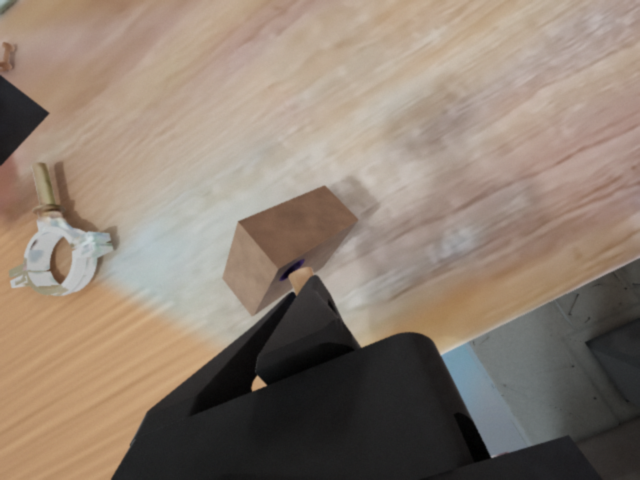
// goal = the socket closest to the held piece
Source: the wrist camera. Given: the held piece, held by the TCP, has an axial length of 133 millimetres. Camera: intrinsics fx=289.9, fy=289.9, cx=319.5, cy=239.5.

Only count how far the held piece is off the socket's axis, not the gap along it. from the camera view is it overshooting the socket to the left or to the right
to the right
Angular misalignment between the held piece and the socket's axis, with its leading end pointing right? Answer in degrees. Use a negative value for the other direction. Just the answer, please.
20
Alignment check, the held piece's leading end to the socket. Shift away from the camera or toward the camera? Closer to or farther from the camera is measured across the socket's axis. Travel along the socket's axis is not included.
Away
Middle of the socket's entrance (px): (292, 270)
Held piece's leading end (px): (300, 272)
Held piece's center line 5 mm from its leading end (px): (303, 281)
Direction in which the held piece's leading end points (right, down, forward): [-0.36, -0.88, 0.32]
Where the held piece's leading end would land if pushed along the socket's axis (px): (293, 264)
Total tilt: 20°
